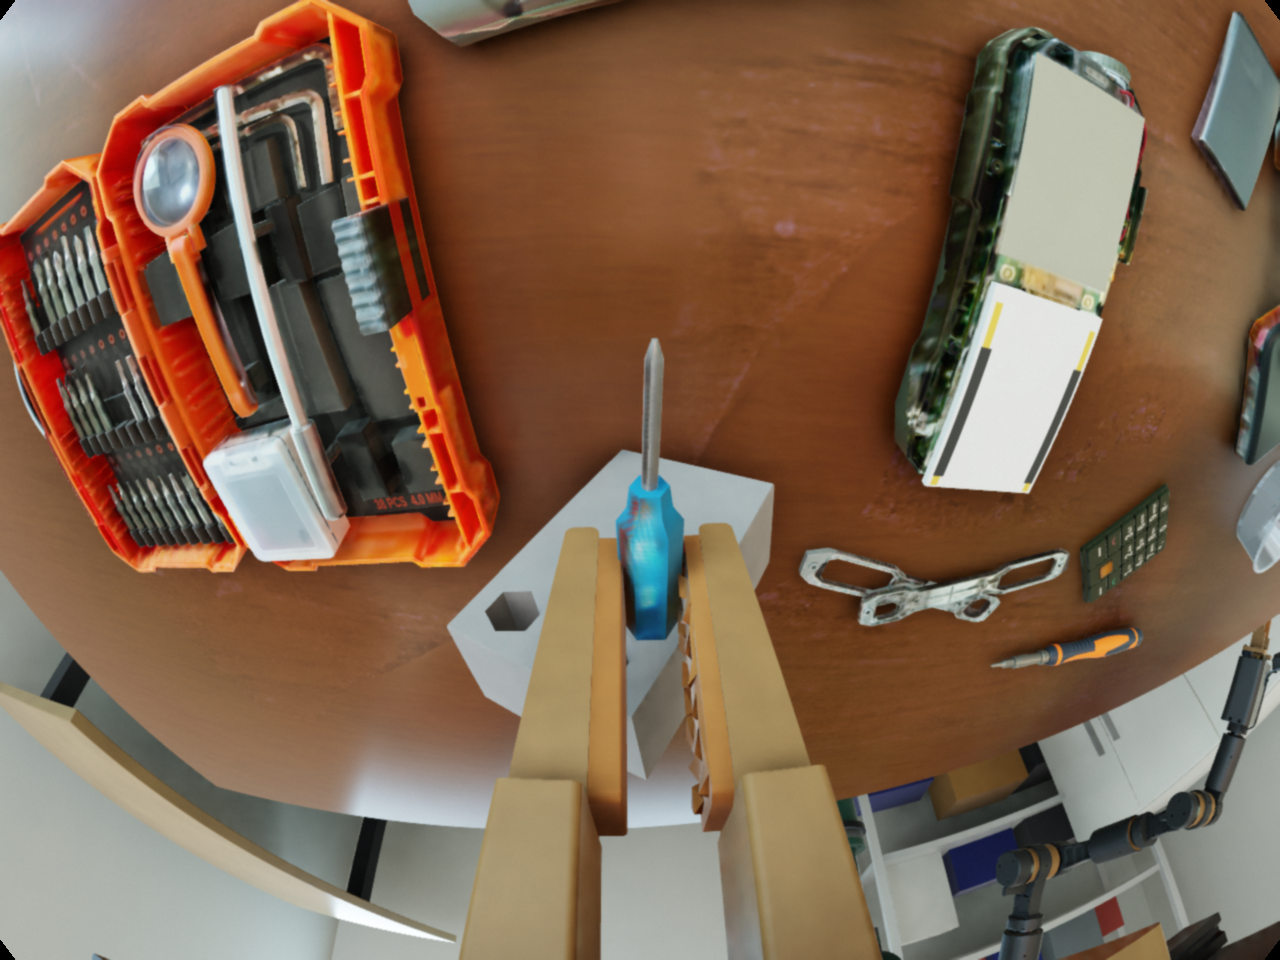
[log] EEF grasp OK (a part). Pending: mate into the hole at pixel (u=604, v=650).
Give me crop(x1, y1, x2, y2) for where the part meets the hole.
crop(430, 280, 900, 750)
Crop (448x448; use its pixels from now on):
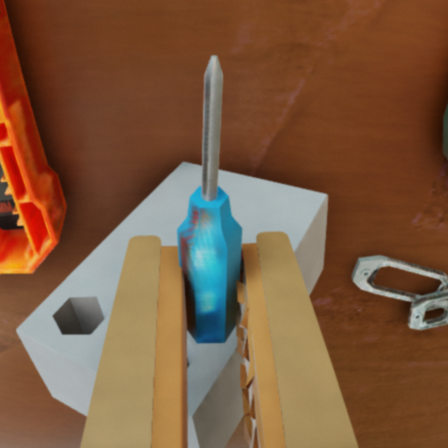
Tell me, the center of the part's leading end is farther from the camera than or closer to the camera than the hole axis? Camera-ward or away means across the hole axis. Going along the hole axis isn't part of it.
closer
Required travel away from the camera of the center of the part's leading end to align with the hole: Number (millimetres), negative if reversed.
11.0
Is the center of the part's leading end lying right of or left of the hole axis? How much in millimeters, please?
right, 7.9 mm
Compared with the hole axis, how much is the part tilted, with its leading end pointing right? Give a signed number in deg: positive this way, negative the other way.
-3.9
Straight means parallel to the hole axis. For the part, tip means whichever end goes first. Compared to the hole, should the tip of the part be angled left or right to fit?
Right.
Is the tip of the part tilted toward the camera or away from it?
away
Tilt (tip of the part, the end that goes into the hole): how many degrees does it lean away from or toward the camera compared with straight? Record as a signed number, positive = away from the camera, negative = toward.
4.2°
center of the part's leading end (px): [210, 327]
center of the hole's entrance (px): [166, 353]
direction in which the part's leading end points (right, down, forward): [0.02, 0.78, 0.63]
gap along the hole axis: 18.4 mm
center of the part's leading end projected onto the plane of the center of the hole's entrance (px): [219, 393]
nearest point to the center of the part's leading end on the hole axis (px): [149, 285]
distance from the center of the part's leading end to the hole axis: 13.6 mm
